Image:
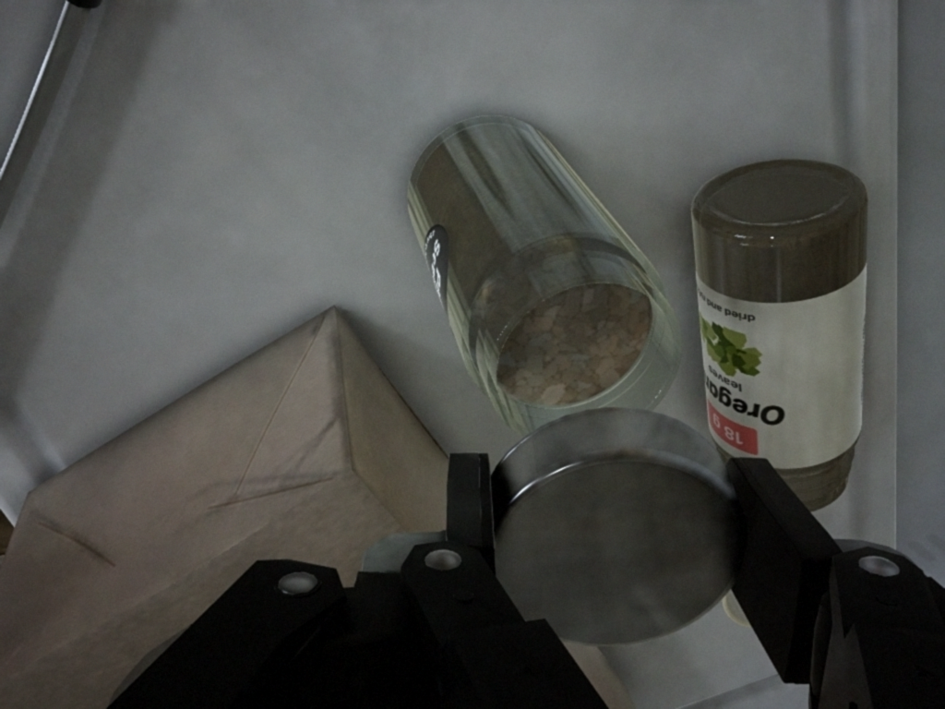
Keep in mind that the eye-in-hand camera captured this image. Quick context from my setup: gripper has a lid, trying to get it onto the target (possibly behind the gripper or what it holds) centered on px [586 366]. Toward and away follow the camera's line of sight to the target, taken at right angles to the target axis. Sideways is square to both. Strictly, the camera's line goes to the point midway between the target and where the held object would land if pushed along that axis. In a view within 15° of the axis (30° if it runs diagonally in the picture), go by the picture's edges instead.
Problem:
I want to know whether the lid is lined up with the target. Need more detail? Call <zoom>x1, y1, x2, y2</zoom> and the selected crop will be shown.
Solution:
<zoom>350, 209, 850, 709</zoom>
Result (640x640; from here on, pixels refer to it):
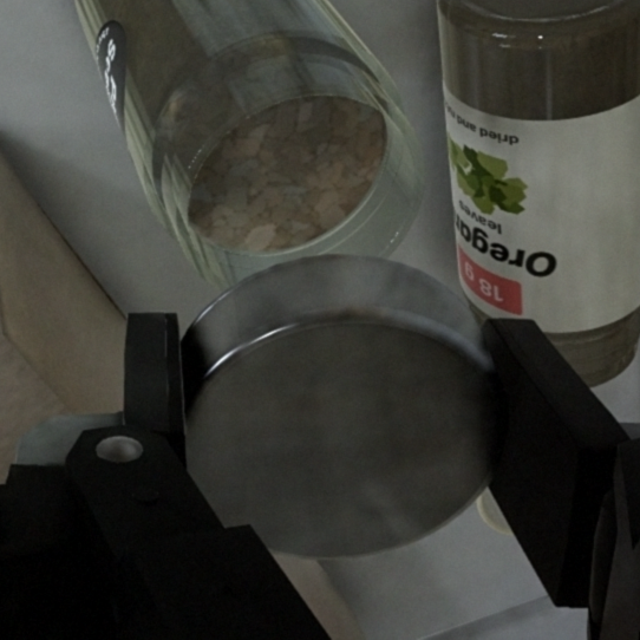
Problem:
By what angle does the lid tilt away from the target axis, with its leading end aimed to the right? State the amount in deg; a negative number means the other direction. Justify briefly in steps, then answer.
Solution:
Leading end at x=327, y=383
10 mm back along its center line: x=338, y=432
If it were straight, that would be at x=352, y=431
The difference has a component of 12.3 px to the left
At about 7.51 px/mm, that's 12.3 / 7.51 = 1.6 mm
Its back end leans asin(1.6 / 10) = 9° that way, so its leading end points to the right
=> 9
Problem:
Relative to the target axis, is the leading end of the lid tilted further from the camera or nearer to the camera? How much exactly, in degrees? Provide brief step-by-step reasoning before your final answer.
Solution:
Leading end at x=327, y=383
10 mm back along its center line: x=338, y=432
If it were straight, that would be at x=352, y=431
The difference has a component of 4.6 px nearer to the camera
At about 5.21 px/mm, that's 4.6 / 5.21 = 0.9 mm
Its back end leans asin(0.9 / 10) = 5° that way, so its leading end points further from the camera
=> further, 5°
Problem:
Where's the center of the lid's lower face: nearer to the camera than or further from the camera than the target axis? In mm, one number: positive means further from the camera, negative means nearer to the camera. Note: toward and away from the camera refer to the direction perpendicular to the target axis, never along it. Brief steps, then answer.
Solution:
Leading end at x=327, y=383, target at x=303, y=201
Gap along the axis ≈ 22.1 mm
Pushed straight on, it lands at x=282, y=290
Its miss has a component of 68.7 px further from the camera
Scale that way ≈ 5.13 px/mm
Offset = 68.7 / 5.13 = 13.4 mm
=> 13.4
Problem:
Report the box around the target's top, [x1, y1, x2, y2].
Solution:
[175, 85, 426, 306]
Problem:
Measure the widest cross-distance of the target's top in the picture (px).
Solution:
262 px
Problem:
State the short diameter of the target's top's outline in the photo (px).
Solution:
206 px
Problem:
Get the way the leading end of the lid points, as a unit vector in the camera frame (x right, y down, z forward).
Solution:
[-0.02, -0.52, 0.85]
